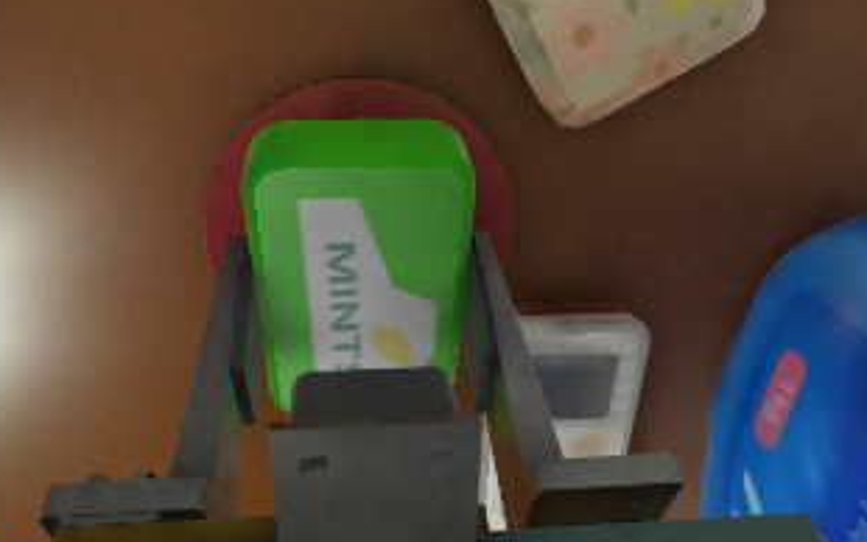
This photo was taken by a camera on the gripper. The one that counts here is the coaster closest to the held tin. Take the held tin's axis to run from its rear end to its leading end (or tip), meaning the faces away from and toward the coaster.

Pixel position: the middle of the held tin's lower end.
(359, 260)
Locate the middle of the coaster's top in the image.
(362, 237)
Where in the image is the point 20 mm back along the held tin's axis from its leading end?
(362, 307)
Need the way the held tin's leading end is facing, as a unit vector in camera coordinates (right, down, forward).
[-0.09, -0.64, 0.77]
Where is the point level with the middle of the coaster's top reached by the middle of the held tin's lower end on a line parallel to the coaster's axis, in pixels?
(357, 236)
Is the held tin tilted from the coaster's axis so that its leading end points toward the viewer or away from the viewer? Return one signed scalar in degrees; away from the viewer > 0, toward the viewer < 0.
-13
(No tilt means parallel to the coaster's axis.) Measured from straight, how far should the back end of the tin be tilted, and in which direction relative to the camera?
13°, toward the camera
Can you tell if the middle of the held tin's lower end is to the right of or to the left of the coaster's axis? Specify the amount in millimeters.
left, 1.3 mm
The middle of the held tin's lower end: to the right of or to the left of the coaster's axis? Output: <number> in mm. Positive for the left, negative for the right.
1.3
